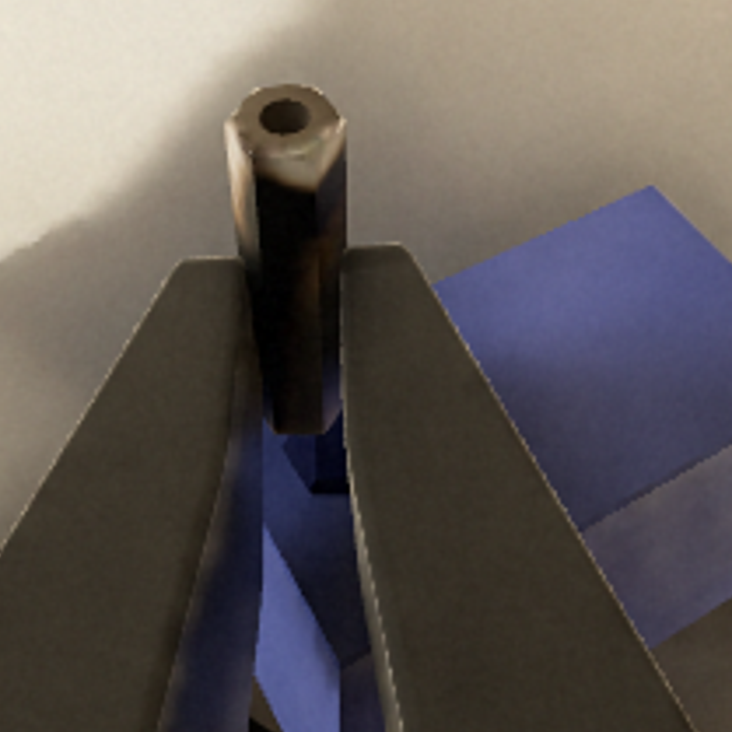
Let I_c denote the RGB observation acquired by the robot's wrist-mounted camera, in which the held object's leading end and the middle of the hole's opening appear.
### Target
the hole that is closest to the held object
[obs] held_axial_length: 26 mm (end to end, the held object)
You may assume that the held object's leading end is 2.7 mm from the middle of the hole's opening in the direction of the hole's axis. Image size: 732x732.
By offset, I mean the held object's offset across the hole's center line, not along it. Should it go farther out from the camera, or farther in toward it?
Farther in toward the camera, 2 mm.
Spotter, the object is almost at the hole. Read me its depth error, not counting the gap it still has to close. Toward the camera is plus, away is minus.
-2 mm
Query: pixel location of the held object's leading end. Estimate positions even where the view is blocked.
(300, 401)
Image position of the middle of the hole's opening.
(344, 445)
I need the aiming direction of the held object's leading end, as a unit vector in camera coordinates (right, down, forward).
[-0.01, 0.75, 0.66]
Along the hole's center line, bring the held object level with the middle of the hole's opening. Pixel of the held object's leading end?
(301, 424)
